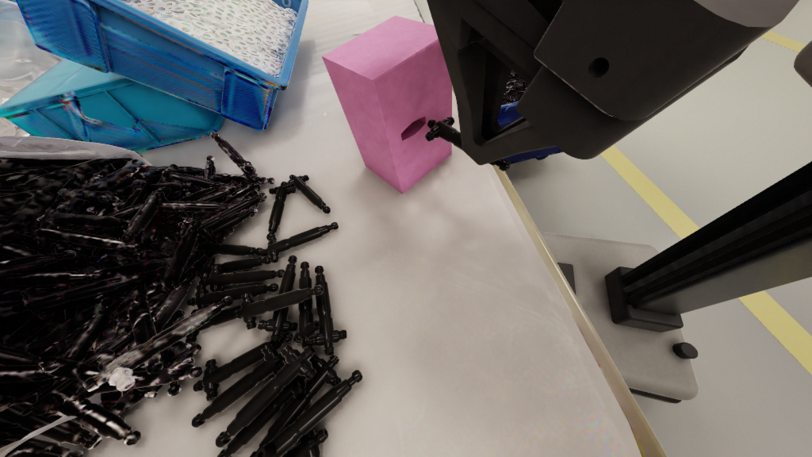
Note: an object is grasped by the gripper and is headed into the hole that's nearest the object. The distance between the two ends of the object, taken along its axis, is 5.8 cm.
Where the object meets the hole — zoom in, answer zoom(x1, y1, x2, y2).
zoom(360, 40, 530, 210)
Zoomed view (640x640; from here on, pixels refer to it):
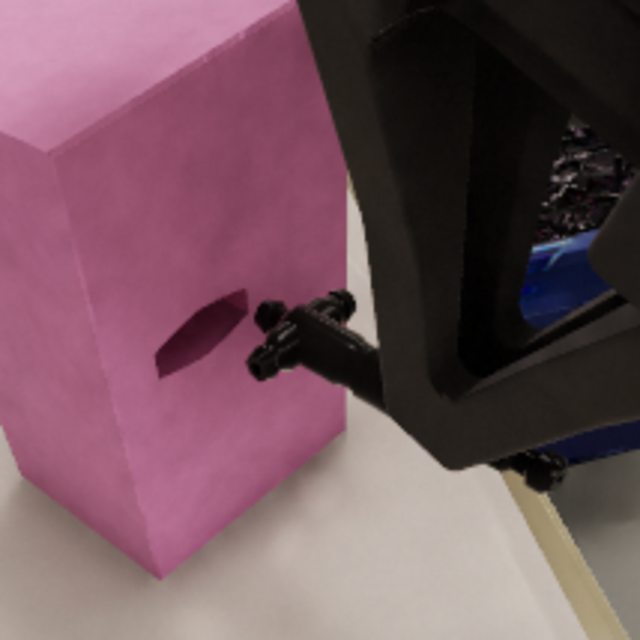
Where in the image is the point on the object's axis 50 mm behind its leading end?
(511, 452)
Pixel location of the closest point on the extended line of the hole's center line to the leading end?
(237, 352)
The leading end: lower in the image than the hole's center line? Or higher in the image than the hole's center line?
Higher
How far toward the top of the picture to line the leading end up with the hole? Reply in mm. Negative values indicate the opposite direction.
-7.4
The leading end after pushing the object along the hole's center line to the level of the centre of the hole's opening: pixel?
(227, 294)
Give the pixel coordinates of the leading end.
(263, 313)
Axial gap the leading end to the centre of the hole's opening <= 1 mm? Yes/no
No
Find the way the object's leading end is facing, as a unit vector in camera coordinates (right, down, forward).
[-0.67, -0.59, 0.45]
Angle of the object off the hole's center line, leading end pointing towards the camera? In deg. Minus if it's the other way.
+1
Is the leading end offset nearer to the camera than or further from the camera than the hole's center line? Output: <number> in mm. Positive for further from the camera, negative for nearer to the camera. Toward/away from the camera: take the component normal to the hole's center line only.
+1.7
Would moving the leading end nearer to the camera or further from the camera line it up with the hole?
Nearer
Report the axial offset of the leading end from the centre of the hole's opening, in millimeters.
8.7 mm
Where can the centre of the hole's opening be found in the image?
(202, 333)
